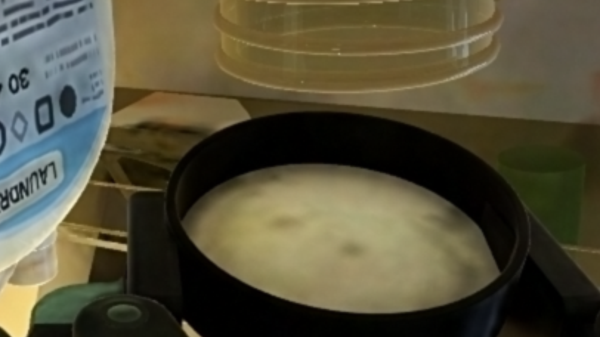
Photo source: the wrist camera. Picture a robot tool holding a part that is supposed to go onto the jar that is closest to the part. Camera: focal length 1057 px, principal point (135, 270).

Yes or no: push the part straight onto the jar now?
No. Swing the part's back end 9° to the right and 13° toward the viewer, pivoting on its leading end. Shift the part 27.3 mm away from the viewer. Then guide it straight on.
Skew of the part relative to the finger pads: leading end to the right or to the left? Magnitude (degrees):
right, 1°
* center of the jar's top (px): (353, 56)
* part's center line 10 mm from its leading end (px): (335, 256)
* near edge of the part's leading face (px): (338, 319)
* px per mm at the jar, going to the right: 6.4
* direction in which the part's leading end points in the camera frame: [0.03, -0.77, -0.63]
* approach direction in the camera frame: [-0.09, -0.90, -0.43]
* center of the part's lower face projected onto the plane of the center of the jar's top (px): (345, 109)
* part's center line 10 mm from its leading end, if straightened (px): (346, 264)
